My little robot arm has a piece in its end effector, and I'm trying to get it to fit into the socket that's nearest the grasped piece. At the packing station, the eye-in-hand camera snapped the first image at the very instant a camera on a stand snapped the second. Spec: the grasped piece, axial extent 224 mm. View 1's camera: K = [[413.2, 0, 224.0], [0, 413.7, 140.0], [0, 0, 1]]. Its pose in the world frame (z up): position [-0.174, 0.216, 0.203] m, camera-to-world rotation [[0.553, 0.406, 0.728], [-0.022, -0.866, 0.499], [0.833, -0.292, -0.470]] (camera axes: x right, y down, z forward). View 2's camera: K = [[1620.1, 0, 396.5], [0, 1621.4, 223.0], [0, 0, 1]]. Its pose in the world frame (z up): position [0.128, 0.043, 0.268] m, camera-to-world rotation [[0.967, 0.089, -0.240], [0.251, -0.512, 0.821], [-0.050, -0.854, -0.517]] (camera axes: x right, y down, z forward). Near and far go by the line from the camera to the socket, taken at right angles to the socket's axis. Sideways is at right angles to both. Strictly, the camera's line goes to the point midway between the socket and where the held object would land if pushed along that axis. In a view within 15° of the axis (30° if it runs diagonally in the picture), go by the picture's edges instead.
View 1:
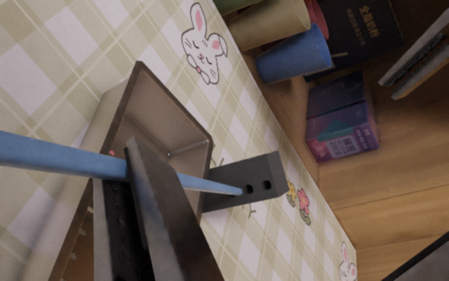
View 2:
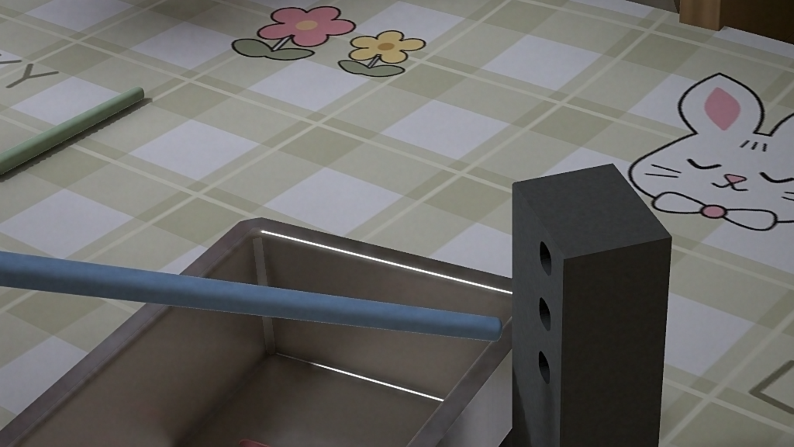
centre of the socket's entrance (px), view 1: [248, 189]
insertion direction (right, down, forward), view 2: [0.96, -0.19, 0.22]

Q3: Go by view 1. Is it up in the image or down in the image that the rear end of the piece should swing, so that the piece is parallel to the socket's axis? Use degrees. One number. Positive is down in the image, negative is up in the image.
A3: 9

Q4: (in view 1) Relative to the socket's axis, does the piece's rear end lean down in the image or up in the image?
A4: up
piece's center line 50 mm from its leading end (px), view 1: [219, 188]

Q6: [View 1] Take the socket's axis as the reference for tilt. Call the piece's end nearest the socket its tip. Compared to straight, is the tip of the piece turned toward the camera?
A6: No

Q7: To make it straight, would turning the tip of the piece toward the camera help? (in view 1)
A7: Yes
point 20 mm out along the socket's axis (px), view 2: [459, 332]
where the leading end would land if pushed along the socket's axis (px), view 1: [245, 189]

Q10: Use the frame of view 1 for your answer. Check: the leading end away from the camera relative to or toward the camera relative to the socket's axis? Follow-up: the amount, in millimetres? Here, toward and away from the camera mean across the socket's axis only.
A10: away, 2 mm
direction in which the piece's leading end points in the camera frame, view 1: [0.29, 0.16, 0.94]
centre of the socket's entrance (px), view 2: [544, 314]
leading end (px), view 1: [239, 191]
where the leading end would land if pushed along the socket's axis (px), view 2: [543, 321]
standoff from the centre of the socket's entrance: 10 mm
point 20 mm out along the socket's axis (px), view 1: [236, 195]
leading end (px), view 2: [500, 330]
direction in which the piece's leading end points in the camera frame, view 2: [0.98, 0.13, 0.18]

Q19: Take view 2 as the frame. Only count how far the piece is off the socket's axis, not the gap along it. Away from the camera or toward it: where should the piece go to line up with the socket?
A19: Toward it

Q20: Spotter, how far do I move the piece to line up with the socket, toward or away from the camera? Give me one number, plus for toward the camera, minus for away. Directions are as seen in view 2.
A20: +2 mm
